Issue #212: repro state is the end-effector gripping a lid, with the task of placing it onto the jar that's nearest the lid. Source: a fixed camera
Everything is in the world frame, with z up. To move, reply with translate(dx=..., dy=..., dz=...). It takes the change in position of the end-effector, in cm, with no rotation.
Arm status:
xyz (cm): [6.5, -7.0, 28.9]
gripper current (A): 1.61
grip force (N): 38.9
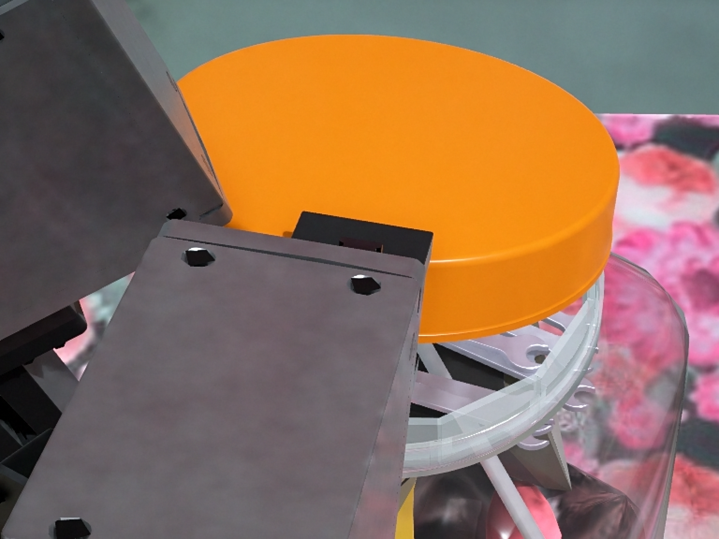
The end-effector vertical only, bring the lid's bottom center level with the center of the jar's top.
translate(dx=0.0, dy=0.0, dz=-2.0)
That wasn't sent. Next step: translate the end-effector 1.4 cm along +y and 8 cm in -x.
translate(dx=-8.0, dy=1.4, dz=0.0)
